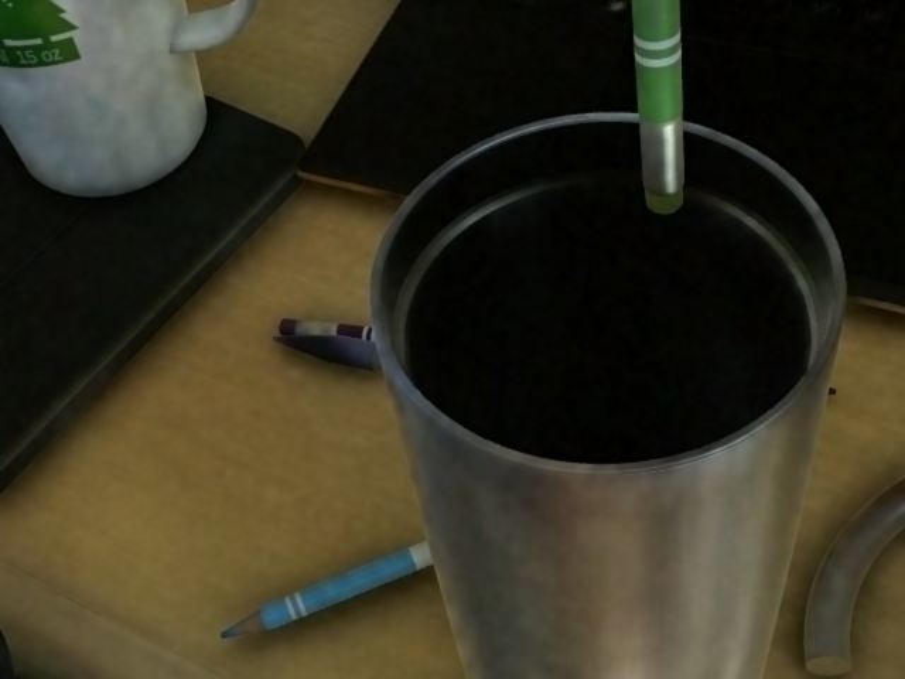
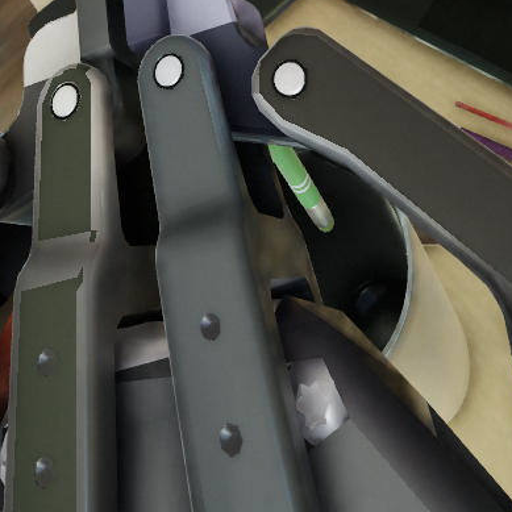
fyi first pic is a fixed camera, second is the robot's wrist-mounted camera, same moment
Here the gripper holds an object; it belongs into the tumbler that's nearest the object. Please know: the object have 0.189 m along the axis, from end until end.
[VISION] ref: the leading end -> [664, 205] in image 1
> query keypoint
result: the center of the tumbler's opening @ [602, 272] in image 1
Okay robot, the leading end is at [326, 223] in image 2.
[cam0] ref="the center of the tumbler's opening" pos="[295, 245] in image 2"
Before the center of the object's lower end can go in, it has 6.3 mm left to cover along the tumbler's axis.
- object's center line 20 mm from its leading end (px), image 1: [660, 107]
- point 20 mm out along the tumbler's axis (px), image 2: [277, 228]
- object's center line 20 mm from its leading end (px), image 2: [308, 196]
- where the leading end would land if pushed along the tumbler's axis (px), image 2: [330, 228]
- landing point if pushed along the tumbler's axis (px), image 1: [663, 231]
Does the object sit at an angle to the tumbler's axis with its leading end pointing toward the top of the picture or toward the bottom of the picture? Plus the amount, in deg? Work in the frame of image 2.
7 deg down
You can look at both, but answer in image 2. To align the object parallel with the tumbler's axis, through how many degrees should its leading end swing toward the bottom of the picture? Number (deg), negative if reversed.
-7
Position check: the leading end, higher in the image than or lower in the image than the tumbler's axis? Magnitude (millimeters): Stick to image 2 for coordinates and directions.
3.5 mm higher
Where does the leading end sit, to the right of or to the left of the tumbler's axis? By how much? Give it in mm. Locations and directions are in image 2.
13.4 mm right
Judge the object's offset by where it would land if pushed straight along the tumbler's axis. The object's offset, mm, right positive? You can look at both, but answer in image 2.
13.4 mm
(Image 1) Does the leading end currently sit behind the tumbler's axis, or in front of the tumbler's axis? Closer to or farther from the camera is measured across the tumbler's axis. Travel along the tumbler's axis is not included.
behind
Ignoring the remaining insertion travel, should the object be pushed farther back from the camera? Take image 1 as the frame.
No.
